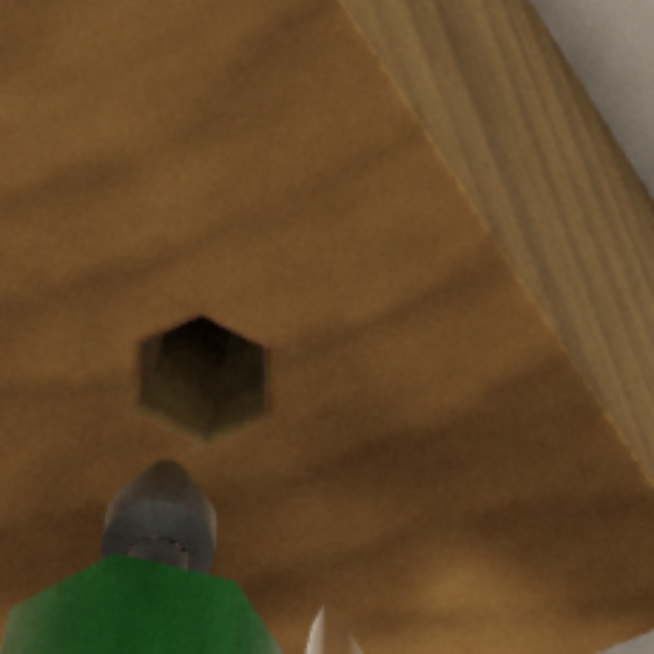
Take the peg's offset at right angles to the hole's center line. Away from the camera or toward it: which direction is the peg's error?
Toward the camera.
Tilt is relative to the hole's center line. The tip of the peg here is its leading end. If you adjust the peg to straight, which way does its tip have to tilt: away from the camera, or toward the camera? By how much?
Toward the camera, 9 degrees
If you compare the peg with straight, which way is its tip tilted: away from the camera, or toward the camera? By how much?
Away from the camera, 9 degrees
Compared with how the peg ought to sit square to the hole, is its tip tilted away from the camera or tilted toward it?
Away from the camera
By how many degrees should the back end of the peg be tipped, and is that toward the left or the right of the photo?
4°, toward the left.
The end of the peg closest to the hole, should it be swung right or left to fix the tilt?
It should be swung right.
